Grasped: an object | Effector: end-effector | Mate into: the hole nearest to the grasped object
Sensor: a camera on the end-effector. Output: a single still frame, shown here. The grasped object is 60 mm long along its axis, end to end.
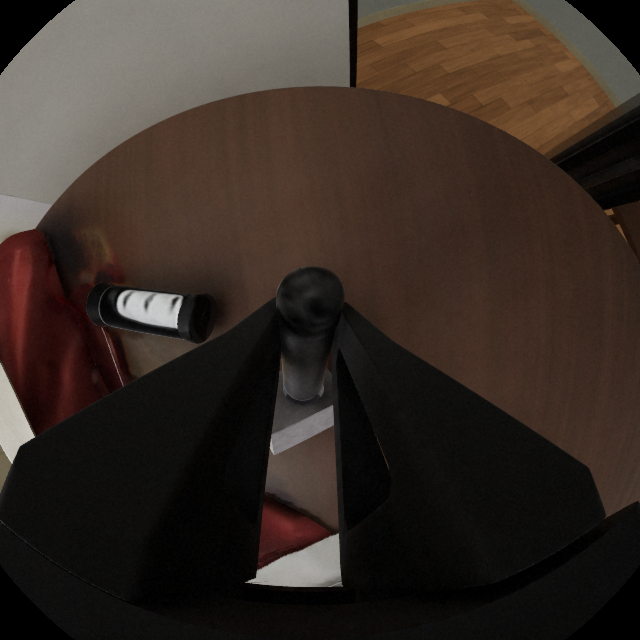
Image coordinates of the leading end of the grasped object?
[302, 386]

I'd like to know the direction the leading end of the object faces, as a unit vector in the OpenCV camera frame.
[-0.08, 0.61, 0.79]

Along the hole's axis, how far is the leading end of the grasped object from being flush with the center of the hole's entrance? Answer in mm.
1.5 mm

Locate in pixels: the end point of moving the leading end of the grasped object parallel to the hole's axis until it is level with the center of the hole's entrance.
[302, 388]

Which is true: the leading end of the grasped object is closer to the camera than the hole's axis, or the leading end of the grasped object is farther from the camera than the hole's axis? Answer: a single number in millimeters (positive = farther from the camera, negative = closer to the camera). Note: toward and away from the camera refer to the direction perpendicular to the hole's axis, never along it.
-0.1

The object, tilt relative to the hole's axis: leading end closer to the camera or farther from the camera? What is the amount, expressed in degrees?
farther, 13°
